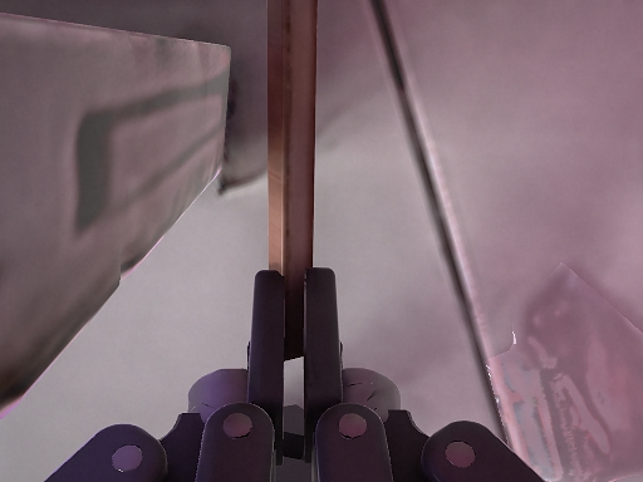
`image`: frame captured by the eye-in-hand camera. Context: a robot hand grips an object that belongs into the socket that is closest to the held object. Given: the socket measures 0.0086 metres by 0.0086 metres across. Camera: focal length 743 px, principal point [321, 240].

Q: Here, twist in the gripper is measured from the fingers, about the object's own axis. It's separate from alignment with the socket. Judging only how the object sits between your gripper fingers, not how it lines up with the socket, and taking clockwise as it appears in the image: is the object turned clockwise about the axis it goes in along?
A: No
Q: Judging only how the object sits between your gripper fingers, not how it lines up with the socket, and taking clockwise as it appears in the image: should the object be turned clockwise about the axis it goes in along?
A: Yes
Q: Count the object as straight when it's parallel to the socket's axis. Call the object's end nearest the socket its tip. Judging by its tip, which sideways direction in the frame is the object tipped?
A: Right
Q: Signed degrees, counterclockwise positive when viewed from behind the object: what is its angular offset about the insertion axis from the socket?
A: +31
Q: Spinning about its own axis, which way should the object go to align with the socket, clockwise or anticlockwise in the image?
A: It should go clockwise.
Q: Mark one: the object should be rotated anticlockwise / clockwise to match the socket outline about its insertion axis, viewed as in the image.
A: clockwise
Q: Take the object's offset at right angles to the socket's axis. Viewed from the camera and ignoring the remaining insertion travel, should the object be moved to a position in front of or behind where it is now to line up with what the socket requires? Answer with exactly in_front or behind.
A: behind
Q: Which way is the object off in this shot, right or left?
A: It's off to the left.
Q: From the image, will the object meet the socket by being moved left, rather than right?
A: No
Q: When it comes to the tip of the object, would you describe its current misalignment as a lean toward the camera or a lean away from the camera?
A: Toward
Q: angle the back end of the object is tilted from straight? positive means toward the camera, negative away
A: -8°
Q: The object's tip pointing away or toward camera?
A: toward
